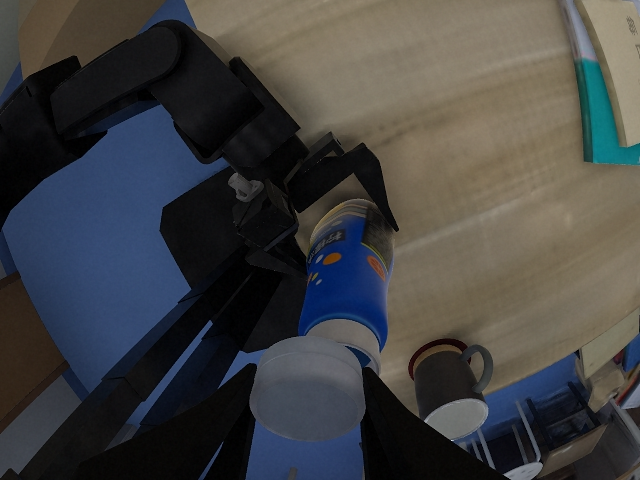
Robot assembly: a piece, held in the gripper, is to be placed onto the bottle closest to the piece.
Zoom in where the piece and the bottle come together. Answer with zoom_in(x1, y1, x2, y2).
zoom_in(210, 270, 410, 470)
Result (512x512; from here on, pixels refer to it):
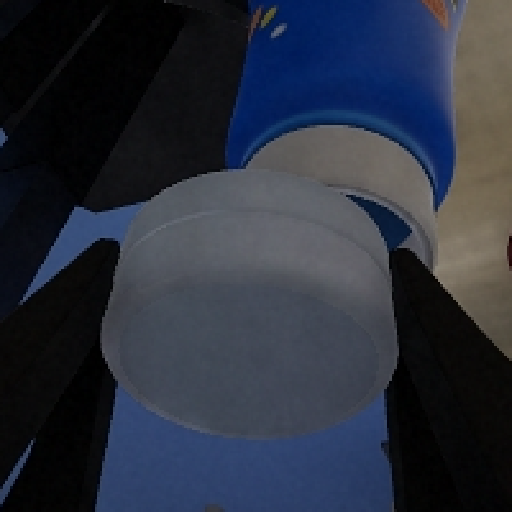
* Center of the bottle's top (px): (328, 263)
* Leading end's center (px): (255, 269)
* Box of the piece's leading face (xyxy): [124, 166, 388, 349]
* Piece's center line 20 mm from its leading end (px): (247, 368)
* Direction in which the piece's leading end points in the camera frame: [0.02, -0.31, 0.95]
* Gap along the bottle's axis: 5.3 mm
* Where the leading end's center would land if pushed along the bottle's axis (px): (260, 246)
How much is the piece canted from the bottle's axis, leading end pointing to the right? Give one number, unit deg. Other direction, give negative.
-6
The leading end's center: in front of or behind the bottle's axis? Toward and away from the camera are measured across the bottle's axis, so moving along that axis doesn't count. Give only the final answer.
In front
